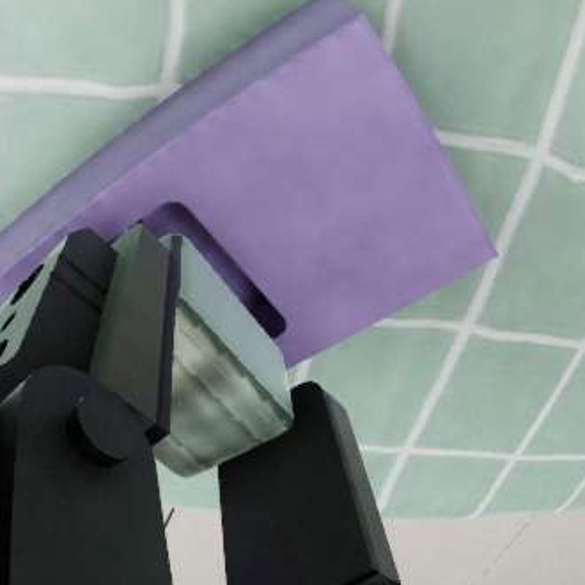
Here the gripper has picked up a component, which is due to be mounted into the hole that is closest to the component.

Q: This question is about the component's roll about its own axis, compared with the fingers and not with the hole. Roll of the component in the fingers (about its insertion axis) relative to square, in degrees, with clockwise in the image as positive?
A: 8°

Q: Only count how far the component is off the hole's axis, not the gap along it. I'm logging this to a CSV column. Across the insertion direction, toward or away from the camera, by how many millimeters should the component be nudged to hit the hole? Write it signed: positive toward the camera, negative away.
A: 2.0

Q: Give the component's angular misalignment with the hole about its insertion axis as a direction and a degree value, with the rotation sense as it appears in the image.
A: clockwise 2 deg

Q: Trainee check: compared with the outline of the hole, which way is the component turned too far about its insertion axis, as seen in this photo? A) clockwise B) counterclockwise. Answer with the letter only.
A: A

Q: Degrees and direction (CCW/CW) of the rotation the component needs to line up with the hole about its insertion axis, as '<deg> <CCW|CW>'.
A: 2 CCW

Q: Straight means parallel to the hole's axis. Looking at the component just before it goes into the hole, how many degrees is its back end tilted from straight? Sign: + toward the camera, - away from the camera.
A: +3°

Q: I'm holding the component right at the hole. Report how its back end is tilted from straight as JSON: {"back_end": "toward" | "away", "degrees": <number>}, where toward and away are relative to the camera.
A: {"back_end": "toward", "degrees": 3}

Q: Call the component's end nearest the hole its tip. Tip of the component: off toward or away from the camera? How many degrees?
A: Away, 3°

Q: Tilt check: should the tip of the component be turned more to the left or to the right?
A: right

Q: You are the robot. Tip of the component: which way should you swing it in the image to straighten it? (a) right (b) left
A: a

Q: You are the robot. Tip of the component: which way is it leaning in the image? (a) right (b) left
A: b
